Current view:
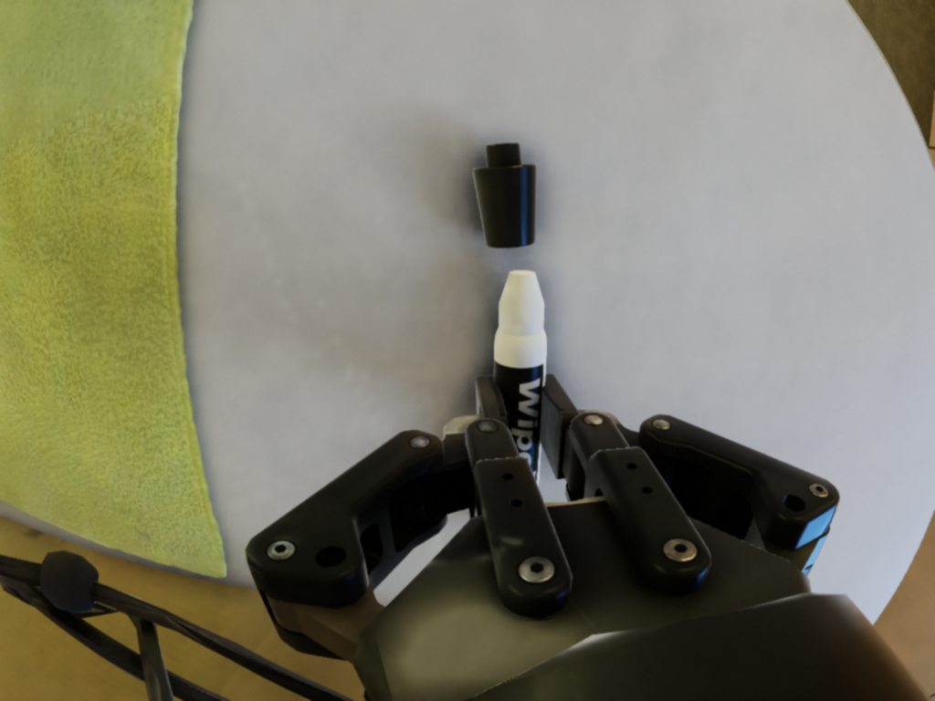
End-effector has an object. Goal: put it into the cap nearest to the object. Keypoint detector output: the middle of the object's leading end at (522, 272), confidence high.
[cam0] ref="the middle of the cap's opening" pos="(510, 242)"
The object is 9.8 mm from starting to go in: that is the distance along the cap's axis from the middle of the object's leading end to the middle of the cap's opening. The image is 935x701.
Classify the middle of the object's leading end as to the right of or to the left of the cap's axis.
Right

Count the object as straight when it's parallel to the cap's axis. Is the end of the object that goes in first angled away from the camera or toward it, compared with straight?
away

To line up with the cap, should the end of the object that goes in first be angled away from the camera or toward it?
toward

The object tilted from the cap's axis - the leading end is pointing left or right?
Right

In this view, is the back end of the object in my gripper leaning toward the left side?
Yes
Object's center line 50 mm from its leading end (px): (517, 415)
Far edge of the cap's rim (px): (510, 238)
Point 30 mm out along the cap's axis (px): (516, 333)
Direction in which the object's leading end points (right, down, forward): [-0.01, -0.93, -0.36]
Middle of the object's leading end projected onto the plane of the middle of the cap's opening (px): (520, 241)
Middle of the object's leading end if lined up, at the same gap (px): (512, 272)
